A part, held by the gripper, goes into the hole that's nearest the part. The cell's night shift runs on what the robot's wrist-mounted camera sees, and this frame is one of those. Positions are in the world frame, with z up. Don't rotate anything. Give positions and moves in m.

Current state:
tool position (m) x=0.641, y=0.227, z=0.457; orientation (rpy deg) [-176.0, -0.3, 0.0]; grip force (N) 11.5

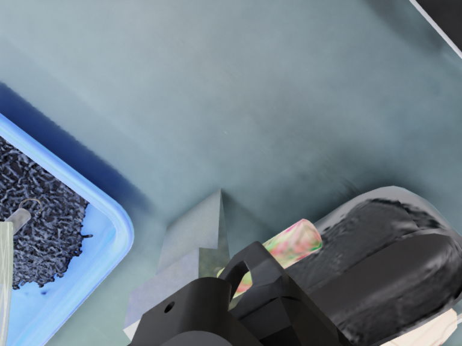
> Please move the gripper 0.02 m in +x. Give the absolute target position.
x=0.661, y=0.227, z=0.457
